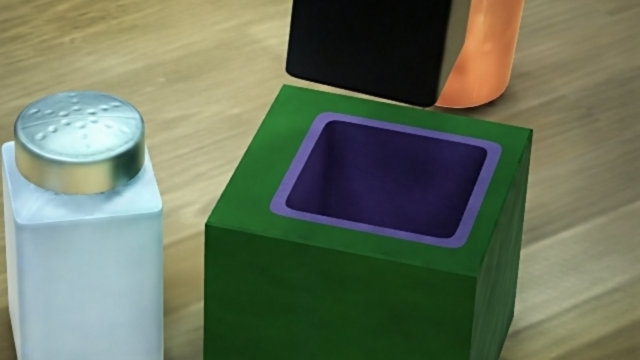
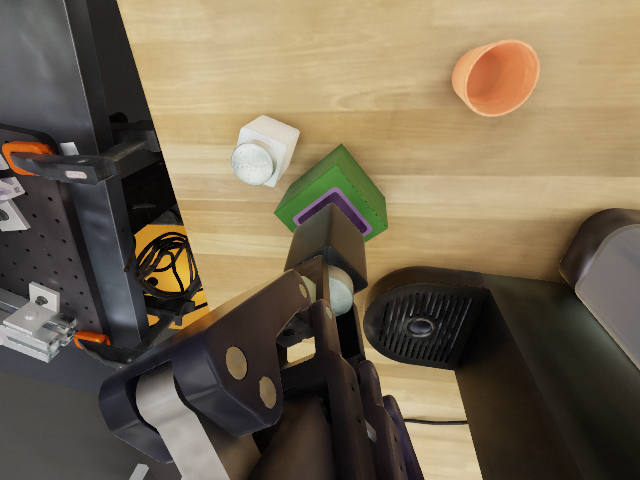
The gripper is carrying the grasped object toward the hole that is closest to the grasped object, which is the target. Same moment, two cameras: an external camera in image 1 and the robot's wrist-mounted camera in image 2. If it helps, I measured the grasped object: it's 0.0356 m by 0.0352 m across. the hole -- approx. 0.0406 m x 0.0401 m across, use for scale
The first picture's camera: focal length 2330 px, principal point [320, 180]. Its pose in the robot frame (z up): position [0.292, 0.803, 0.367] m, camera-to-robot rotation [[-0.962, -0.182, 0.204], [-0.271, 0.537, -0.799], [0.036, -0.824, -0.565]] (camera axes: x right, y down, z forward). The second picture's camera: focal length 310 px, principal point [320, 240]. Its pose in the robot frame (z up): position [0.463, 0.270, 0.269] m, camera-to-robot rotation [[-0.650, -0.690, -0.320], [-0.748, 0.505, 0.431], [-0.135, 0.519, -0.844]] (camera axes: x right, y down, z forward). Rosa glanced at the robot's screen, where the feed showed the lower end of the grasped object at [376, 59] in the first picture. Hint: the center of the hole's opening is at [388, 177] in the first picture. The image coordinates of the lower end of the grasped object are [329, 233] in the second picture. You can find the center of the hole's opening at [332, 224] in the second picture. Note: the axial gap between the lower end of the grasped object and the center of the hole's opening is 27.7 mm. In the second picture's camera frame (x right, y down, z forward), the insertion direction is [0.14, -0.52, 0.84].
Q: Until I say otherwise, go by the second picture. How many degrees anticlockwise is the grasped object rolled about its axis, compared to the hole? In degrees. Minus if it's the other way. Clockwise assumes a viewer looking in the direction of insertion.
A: 0

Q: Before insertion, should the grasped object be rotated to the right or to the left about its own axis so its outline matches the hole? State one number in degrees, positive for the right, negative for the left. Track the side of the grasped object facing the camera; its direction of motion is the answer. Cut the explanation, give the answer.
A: 0

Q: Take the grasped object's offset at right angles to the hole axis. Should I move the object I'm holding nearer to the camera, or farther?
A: I should move it farther.

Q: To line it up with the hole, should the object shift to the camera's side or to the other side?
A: the other side

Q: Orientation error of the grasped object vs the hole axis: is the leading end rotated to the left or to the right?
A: Left

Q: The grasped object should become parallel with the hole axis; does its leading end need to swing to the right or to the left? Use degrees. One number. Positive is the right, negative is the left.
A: +4

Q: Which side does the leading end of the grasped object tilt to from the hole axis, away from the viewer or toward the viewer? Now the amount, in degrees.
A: 1° toward
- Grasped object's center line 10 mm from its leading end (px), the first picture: [381, 22]
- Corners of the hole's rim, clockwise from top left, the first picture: [328, 118], [490, 147], [452, 240], [281, 207]
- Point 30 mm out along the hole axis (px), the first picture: [395, 68]
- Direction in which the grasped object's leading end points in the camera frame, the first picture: [-0.10, 0.83, 0.55]
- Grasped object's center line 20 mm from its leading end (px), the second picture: [327, 249]
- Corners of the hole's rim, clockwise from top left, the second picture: [296, 219], [335, 190], [369, 229], [329, 254]
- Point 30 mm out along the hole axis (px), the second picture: [327, 245]
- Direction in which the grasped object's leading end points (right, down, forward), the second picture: [0.07, -0.54, 0.84]
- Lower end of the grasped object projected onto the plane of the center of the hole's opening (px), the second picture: [333, 214]
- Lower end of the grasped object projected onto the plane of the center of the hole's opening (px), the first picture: [370, 159]
